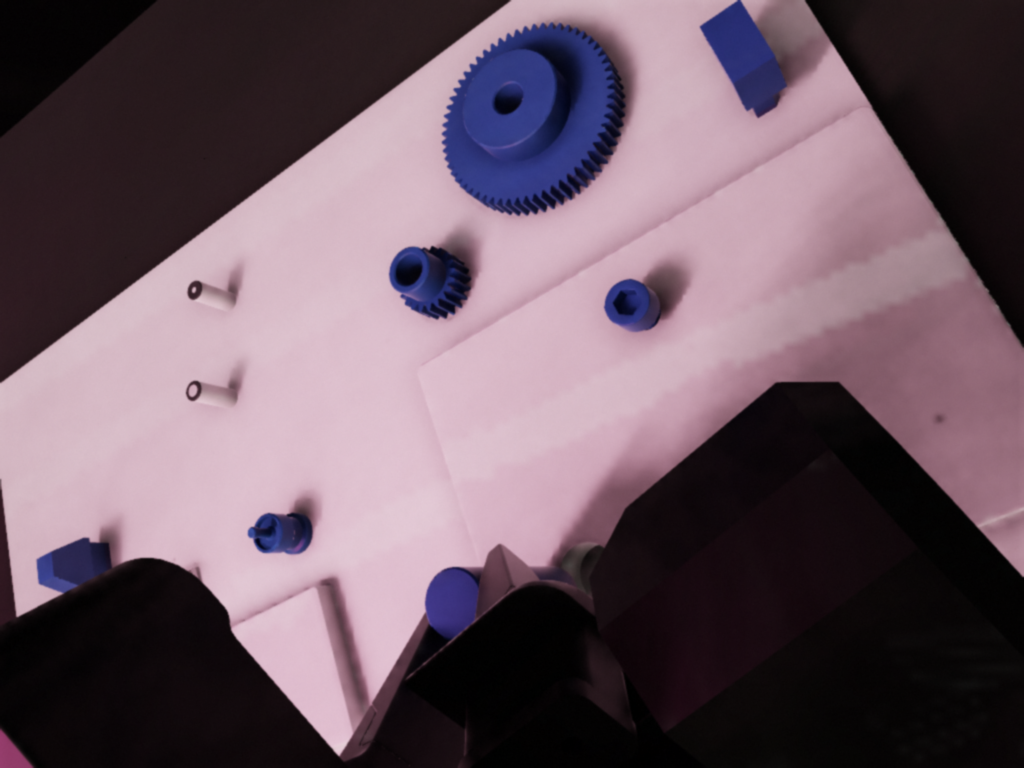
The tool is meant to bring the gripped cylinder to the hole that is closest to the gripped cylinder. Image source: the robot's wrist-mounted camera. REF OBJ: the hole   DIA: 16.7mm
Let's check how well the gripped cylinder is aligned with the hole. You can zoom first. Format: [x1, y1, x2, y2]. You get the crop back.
[440, 500, 680, 740]
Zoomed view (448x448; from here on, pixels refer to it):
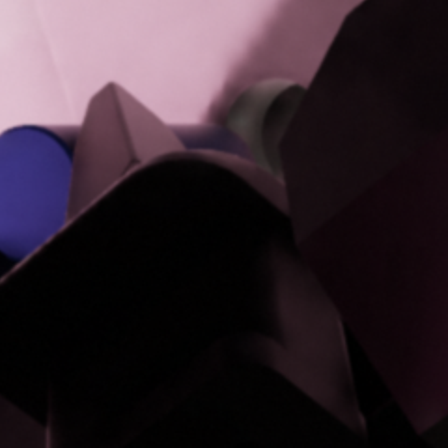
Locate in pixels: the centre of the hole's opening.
(276, 138)
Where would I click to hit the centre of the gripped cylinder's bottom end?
(210, 179)
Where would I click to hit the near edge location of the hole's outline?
(330, 134)
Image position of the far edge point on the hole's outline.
(224, 142)
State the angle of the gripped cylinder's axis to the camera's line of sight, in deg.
27°
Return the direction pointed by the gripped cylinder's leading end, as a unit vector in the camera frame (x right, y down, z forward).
[0.49, 0.18, 0.85]
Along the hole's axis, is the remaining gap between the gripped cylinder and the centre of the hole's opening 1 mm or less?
no
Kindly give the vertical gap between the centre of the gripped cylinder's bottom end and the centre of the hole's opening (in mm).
3.6 mm
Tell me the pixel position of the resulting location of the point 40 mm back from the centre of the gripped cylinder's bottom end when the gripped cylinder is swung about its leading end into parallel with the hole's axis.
(70, 192)
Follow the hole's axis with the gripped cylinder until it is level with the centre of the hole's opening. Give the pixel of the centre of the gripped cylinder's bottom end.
(220, 178)
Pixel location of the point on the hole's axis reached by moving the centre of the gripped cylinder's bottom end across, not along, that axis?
(266, 138)
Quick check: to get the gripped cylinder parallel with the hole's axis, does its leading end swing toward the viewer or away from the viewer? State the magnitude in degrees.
away, 1°
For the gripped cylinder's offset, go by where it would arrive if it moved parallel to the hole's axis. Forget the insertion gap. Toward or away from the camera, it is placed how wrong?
Too far away from the camera
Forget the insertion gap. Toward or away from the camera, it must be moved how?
Toward the camera
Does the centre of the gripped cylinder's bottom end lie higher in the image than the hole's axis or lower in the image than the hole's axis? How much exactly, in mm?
lower, 5.2 mm
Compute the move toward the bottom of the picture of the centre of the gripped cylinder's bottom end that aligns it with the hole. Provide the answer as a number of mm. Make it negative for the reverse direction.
-5.2
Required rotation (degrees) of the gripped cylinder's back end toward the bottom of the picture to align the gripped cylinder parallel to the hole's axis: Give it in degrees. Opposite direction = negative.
0
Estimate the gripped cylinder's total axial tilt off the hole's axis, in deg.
1°
